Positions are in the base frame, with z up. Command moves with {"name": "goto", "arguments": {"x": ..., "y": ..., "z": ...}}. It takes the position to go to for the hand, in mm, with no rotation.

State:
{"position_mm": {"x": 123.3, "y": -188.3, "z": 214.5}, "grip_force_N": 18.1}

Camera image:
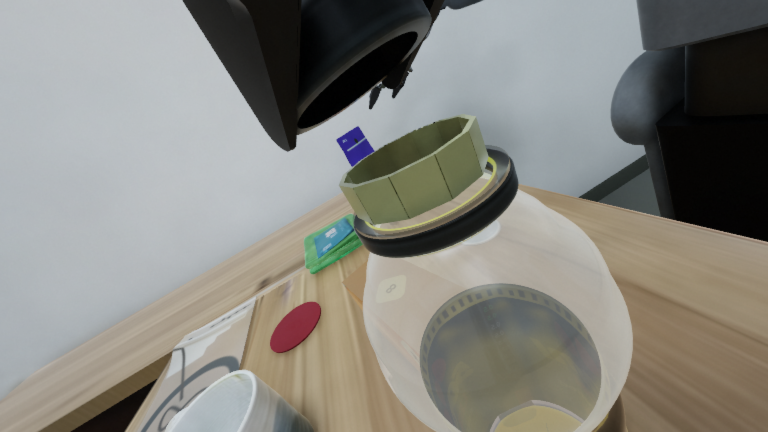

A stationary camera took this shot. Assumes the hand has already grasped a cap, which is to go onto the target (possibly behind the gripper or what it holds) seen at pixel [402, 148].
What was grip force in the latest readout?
18.1 N

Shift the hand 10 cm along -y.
{"name": "goto", "arguments": {"x": 123.3, "y": -288.3, "z": 214.5}}

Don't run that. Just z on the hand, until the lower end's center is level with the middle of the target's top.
{"name": "goto", "arguments": {"x": 123.3, "y": -188.3, "z": 197.3}}
